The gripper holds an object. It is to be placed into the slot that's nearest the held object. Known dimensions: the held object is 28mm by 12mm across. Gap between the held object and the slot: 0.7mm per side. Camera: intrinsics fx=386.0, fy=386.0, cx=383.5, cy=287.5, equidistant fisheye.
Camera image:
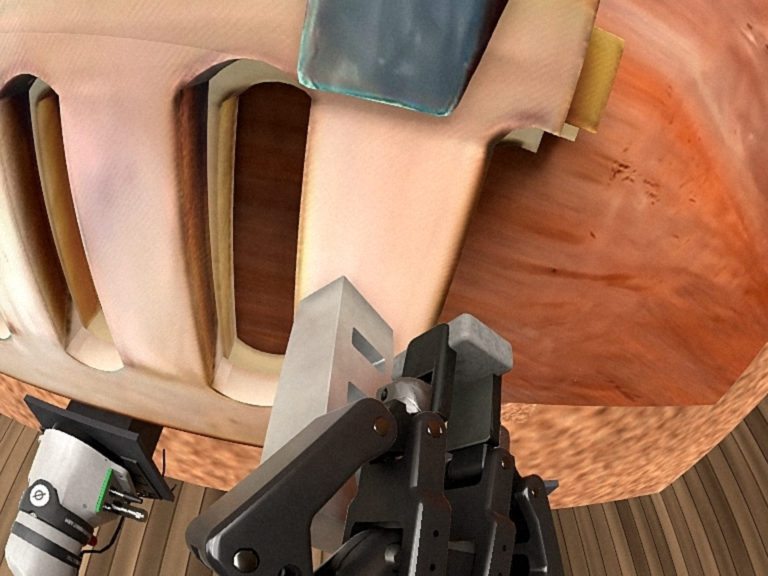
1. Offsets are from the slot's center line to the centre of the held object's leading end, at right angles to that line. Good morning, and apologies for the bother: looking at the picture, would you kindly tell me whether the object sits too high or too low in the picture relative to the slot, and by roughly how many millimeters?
Too high, by 2.6 mm
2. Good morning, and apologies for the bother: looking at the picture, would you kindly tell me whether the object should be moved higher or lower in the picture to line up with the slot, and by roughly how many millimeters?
Lower, by 2.6 mm
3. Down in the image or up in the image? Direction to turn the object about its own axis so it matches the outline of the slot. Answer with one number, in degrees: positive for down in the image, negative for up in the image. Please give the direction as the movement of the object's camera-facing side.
-1
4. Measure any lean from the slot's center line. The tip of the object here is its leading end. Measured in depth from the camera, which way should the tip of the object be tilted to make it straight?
Toward the camera
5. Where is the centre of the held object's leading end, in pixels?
(414, 382)
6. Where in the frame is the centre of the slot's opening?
(367, 408)
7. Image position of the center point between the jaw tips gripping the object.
(455, 350)
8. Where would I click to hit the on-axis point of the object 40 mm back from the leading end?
(488, 342)
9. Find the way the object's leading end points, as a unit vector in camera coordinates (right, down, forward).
[-0.61, 0.50, 0.61]
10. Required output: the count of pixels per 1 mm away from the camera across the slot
1.1
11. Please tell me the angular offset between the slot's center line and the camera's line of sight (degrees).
61°
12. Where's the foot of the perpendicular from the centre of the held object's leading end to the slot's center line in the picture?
(417, 387)
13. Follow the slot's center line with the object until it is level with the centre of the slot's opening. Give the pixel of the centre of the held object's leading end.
(365, 403)
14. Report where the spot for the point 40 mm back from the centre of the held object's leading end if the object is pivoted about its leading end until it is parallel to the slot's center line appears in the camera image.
(501, 342)
